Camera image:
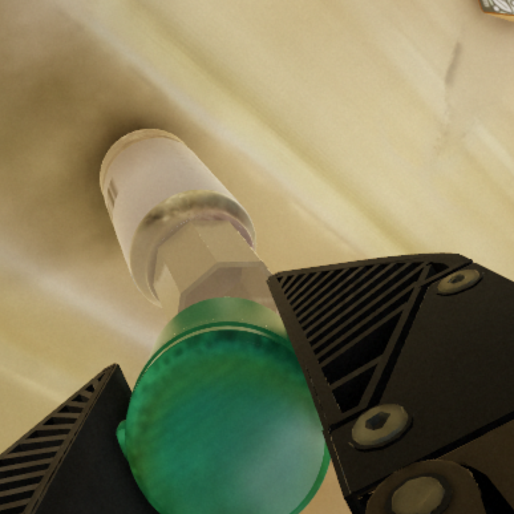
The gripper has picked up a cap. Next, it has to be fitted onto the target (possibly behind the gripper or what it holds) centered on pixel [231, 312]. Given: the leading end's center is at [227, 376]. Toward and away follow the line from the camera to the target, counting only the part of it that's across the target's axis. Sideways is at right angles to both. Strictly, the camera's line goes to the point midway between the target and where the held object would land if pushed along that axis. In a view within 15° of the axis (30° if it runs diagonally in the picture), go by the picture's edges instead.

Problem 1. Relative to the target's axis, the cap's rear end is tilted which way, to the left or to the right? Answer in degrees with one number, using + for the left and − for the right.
8
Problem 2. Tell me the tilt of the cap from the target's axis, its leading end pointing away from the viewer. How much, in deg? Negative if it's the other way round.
25
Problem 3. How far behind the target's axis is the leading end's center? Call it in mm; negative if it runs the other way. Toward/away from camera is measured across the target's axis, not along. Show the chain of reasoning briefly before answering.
Leading end at [227, 376], target at [231, 312]
Gap along the axis ≈ 15.4 mm
Pushed straight on, it lands at [205, 332]
Its miss has a component of 4.2 px away from the viewer
Scale that way ≈ 3.5 px/mm
Offset = 4.2 / 3.5 = 1.2 mm
Final answer: 1.2
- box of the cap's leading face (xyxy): [147, 296, 308, 458]
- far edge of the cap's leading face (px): [262, 451]
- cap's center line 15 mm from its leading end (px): [227, 408]
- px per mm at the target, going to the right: 4.3
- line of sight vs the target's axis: 39°
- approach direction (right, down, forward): [-0.31, -0.27, 0.91]
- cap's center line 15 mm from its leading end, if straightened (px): [254, 430]
